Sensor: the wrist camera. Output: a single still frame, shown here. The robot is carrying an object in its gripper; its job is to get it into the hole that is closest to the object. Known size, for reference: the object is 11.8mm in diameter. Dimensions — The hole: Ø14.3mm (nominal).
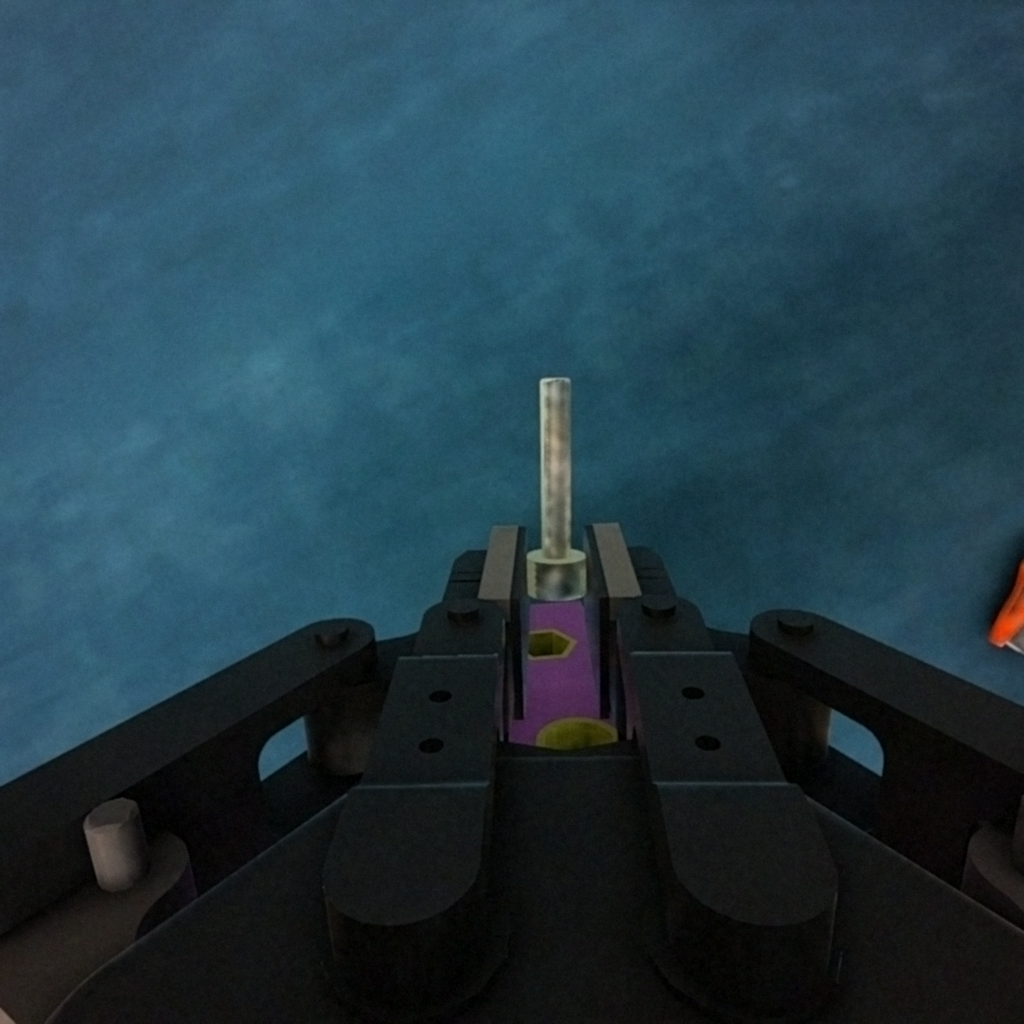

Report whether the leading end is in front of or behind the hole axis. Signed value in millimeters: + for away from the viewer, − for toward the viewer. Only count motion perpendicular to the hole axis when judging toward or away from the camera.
5.1
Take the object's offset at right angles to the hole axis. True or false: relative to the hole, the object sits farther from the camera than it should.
True
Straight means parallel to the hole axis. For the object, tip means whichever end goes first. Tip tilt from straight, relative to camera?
6° toward the camera.
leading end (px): (556, 592)
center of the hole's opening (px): (579, 741)
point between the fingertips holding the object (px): (556, 584)
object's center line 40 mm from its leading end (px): (555, 388)
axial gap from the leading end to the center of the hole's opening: 30.8 mm
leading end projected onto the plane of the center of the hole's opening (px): (557, 727)
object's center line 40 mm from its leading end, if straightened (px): (555, 390)
